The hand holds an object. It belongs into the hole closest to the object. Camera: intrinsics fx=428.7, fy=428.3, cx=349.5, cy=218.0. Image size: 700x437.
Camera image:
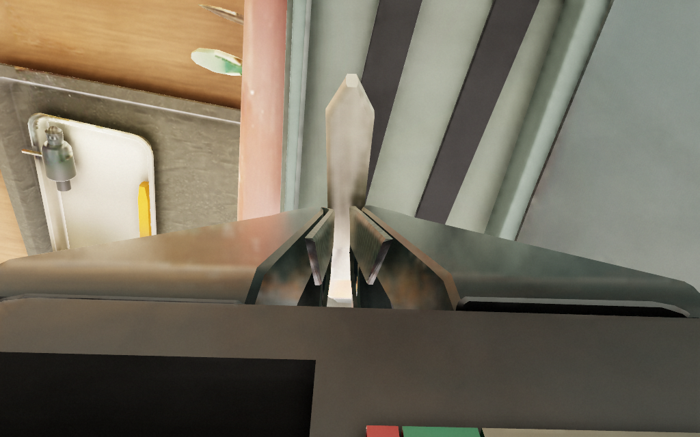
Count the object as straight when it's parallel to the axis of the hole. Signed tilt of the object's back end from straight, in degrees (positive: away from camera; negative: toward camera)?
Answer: +6°
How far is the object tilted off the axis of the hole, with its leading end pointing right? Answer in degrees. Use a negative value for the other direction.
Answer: 0
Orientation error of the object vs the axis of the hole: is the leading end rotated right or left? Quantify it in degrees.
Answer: 0°
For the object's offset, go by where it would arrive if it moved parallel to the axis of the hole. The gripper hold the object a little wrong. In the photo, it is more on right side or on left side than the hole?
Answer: Left side
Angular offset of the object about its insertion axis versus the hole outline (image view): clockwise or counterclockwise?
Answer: counterclockwise
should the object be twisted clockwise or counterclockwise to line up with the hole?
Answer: clockwise
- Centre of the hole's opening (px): [349, 297]
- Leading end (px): [341, 293]
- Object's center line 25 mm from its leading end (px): [342, 258]
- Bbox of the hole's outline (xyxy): [334, 290, 365, 303]
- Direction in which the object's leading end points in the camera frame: [-0.04, 0.55, 0.83]
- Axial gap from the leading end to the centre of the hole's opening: 5.0 mm
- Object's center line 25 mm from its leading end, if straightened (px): [342, 267]
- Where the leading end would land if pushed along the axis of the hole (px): [340, 298]
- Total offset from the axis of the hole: 3.1 mm
